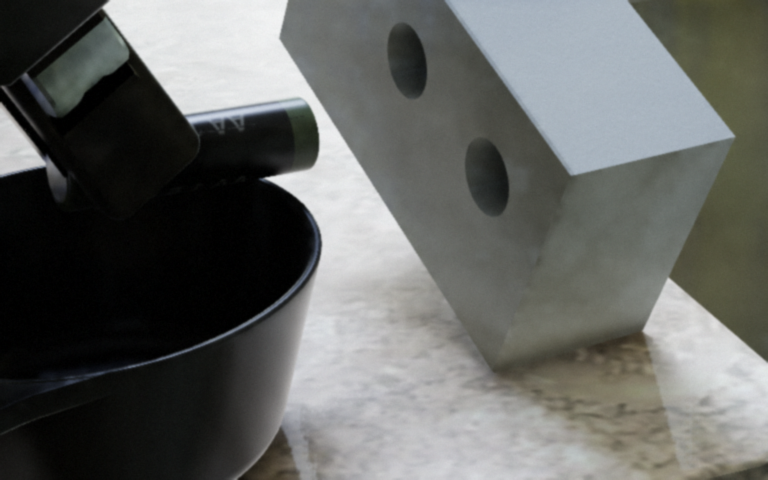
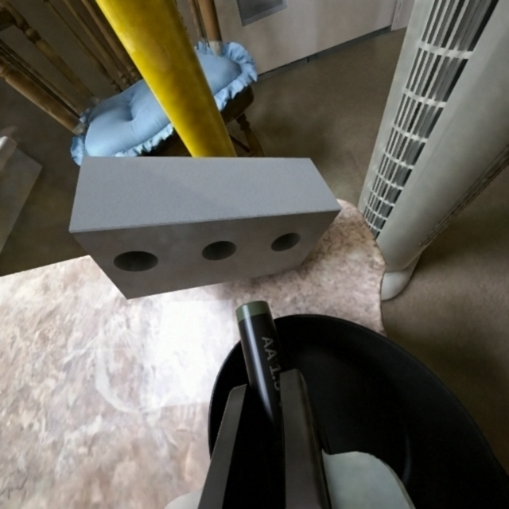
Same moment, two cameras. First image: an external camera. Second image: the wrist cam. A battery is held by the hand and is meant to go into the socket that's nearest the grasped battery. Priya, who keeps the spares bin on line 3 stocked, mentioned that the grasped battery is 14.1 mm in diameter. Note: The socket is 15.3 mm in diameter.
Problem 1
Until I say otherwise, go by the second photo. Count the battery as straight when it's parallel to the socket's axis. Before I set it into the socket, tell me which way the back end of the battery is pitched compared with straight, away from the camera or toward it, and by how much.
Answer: Toward the camera by 1.7°

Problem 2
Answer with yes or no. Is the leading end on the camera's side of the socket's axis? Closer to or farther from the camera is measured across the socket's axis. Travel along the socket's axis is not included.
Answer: No

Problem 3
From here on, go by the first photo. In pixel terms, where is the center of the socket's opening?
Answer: [406, 61]

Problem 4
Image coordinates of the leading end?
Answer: [309, 131]

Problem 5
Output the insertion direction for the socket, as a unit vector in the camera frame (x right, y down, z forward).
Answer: [0.87, -0.21, 0.45]

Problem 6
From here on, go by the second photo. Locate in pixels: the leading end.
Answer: [250, 304]

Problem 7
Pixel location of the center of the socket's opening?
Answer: [219, 251]

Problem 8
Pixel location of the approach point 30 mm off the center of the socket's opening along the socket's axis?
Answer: [235, 318]

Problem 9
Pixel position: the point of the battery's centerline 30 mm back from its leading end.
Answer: [271, 387]

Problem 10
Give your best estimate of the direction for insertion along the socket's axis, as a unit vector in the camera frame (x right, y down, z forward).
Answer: [-0.28, -0.84, 0.48]

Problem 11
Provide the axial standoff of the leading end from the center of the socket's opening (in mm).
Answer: 24.8 mm

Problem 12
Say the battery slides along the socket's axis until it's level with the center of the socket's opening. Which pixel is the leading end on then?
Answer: [236, 254]

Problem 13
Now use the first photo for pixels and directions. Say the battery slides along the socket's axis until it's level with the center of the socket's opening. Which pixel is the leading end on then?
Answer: [421, 108]

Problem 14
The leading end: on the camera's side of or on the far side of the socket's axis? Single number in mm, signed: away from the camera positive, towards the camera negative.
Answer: -2.0
